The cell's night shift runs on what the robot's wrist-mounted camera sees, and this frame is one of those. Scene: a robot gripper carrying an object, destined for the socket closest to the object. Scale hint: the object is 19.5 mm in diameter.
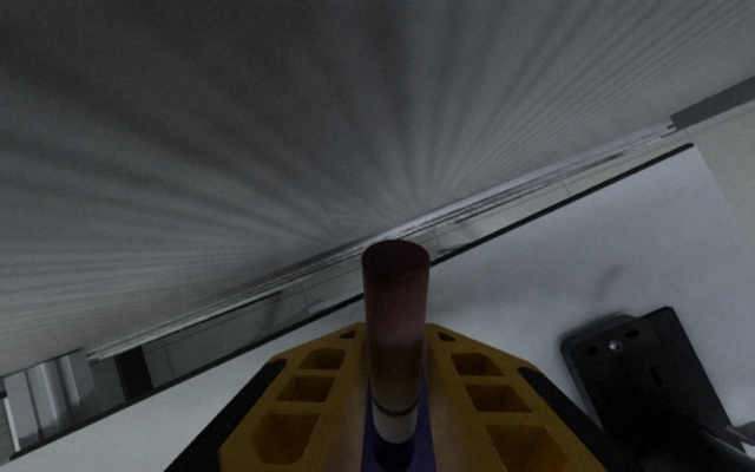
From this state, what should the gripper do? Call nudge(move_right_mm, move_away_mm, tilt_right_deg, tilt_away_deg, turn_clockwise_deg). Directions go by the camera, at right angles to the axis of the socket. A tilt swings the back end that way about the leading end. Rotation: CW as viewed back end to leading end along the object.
nudge(1.2, -1.8, 4, 2, 0)
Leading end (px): [395, 417]
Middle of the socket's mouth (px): [393, 445]
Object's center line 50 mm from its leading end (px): [395, 344]
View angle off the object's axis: 24 degrees
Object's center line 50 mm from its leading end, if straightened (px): [406, 342]
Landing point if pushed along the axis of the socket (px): [391, 439]
